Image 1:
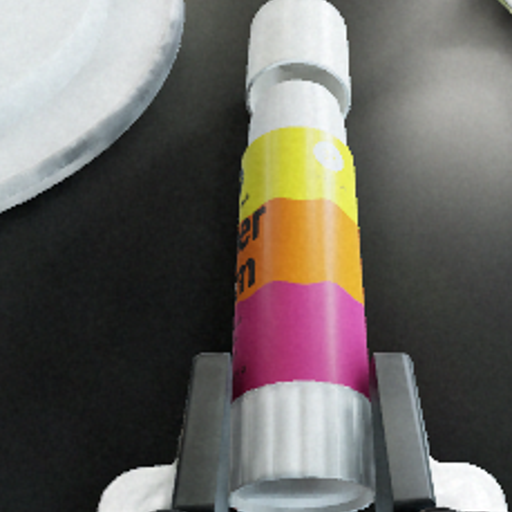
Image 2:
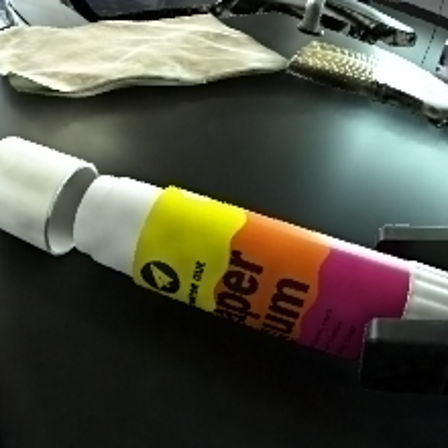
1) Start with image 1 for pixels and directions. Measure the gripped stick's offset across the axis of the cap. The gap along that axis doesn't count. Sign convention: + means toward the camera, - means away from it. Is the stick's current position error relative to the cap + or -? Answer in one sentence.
The error is +.

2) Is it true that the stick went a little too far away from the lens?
No

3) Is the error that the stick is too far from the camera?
No
